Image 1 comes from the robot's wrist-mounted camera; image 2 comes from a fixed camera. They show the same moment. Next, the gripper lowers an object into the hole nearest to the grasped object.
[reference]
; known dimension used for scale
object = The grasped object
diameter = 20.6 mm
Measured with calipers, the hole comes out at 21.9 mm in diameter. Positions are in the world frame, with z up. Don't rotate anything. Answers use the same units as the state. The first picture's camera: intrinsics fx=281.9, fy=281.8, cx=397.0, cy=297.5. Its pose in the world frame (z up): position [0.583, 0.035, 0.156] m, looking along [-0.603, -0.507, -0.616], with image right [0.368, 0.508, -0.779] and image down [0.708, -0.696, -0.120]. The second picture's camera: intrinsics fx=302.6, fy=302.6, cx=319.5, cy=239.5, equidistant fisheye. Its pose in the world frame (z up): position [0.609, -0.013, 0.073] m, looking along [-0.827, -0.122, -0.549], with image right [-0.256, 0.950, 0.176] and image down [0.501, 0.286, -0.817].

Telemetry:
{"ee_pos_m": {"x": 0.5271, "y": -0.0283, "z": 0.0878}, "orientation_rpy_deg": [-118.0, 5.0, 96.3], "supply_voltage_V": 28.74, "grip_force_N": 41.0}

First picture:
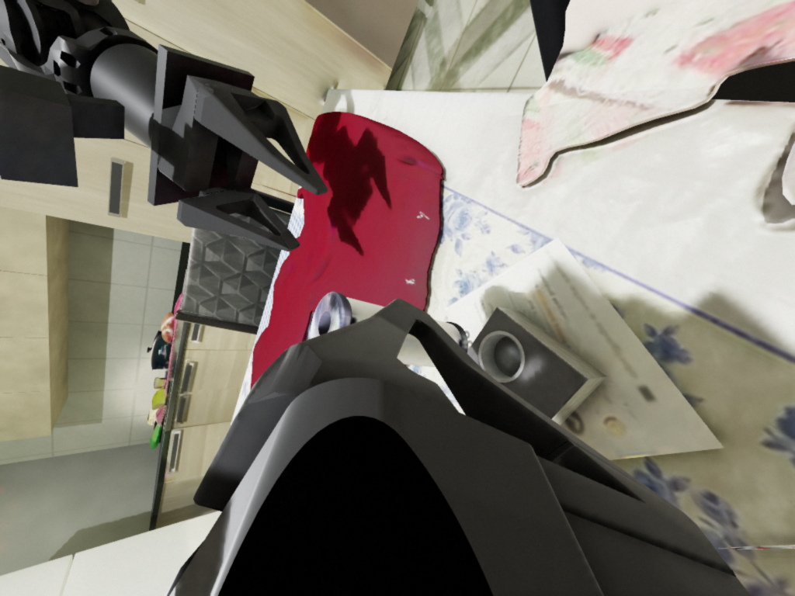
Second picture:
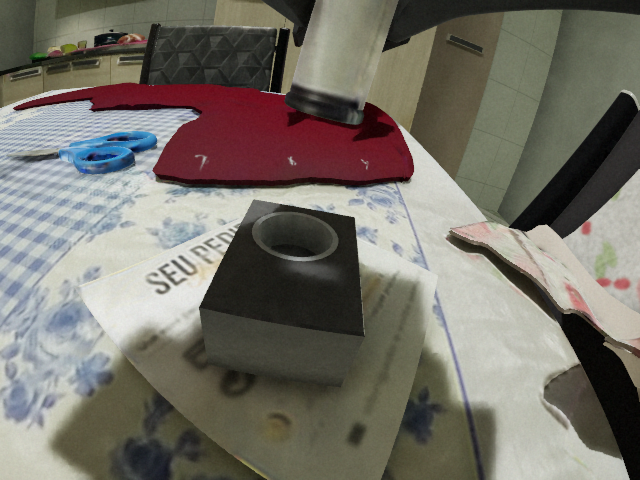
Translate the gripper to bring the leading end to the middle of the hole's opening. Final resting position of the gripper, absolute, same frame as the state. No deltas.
{"x": 0.5325, "y": -0.0287, "z": 0.0533}

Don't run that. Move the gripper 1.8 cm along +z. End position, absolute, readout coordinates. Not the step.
{"x": 0.5271, "y": -0.0283, "z": 0.1058}
